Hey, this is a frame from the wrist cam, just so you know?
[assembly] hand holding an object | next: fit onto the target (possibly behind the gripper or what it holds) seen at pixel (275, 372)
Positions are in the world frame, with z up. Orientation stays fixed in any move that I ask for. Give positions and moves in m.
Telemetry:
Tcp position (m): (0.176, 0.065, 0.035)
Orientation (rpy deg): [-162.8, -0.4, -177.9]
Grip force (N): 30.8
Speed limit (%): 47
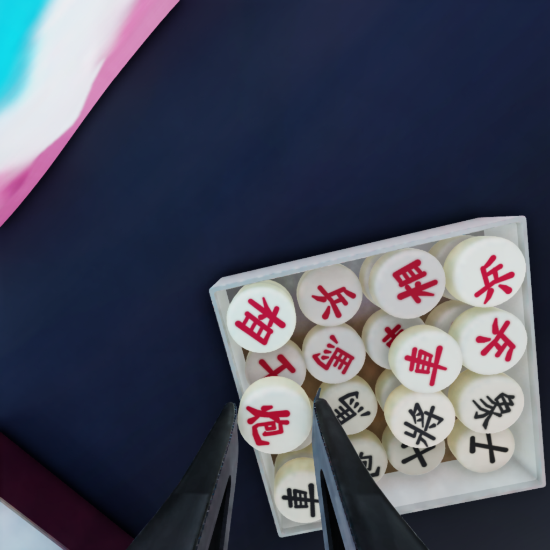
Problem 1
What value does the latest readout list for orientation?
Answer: [-162.8, -0.4, -177.9]

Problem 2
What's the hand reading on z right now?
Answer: 0.035 m

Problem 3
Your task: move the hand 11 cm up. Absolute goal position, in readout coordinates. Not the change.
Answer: (0.176, 0.065, 0.145)
